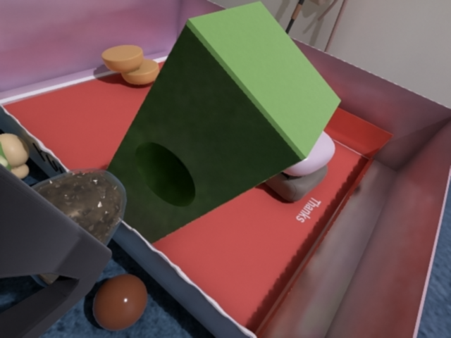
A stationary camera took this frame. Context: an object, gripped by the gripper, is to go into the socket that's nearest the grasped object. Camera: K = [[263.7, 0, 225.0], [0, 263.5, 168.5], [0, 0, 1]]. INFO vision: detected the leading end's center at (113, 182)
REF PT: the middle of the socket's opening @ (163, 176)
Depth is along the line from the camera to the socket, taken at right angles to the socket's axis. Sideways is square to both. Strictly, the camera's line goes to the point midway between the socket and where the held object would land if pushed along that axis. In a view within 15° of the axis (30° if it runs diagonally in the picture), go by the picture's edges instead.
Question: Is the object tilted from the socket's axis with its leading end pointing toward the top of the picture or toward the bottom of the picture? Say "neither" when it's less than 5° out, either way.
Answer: neither
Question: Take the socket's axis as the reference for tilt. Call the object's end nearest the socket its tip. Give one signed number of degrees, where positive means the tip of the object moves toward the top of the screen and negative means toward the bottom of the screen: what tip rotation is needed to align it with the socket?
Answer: -3.8
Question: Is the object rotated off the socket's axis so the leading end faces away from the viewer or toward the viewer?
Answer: Toward
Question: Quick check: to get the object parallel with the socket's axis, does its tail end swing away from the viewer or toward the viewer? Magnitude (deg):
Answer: 4.9° toward
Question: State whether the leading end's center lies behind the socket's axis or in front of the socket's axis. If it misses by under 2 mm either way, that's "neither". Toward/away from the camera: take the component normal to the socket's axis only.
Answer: Behind
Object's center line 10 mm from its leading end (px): (91, 201)
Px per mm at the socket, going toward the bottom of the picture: 2.5
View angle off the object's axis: 71.5°
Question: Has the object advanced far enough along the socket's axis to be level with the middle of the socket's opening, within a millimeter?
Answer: No
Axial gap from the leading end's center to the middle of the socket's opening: 15.3 mm
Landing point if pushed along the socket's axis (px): (143, 161)
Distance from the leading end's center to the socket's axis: 10.6 mm
